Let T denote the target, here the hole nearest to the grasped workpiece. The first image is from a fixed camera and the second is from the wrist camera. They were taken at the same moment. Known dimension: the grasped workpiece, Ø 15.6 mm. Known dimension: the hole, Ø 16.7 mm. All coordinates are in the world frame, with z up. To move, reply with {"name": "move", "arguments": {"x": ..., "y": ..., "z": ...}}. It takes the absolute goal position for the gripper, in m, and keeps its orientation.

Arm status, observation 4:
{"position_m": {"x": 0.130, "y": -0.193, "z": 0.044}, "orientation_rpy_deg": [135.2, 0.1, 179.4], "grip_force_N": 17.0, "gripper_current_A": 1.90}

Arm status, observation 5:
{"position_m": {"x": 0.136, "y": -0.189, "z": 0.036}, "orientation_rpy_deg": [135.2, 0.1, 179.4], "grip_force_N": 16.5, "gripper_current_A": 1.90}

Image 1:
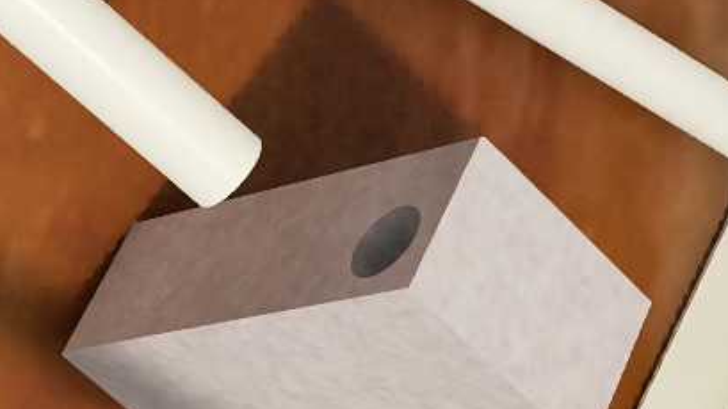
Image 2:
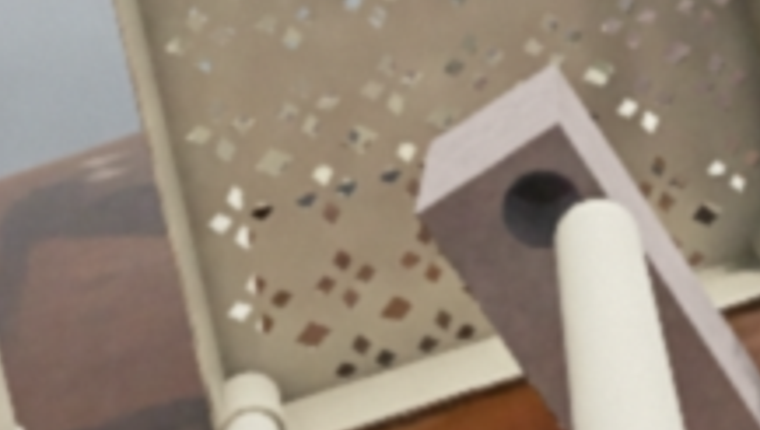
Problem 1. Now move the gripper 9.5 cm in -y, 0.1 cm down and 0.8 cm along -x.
{"name": "move", "arguments": {"x": 0.128, "y": -0.284, "z": 0.035}}

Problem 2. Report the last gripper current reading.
1.90 A

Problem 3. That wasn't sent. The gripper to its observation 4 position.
{"name": "move", "arguments": {"x": 0.130, "y": -0.193, "z": 0.044}}
